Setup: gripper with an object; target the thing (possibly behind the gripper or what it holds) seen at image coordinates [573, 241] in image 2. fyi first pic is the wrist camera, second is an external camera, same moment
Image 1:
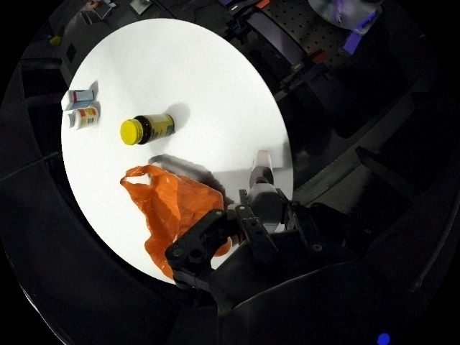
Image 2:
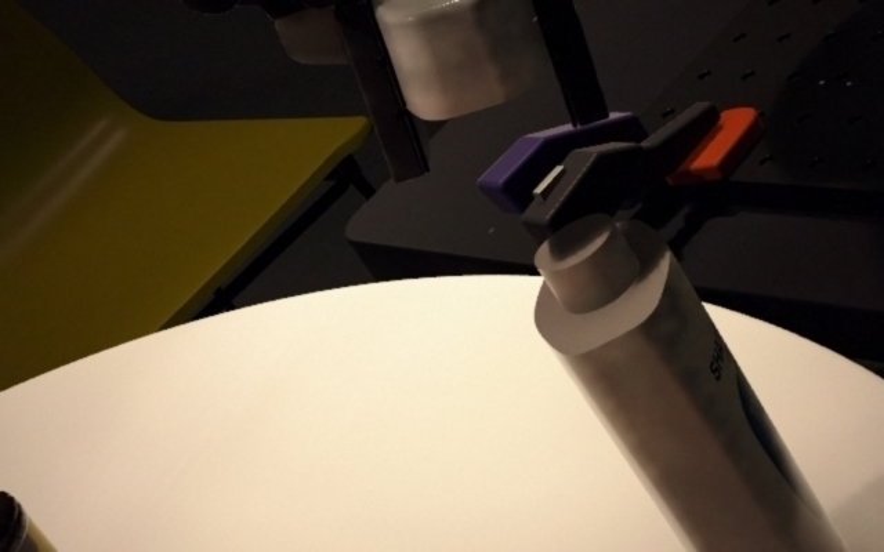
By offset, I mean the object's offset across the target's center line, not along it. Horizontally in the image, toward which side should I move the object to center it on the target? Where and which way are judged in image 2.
The left.
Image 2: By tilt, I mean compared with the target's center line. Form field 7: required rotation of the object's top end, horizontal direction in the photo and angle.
Left, 14°
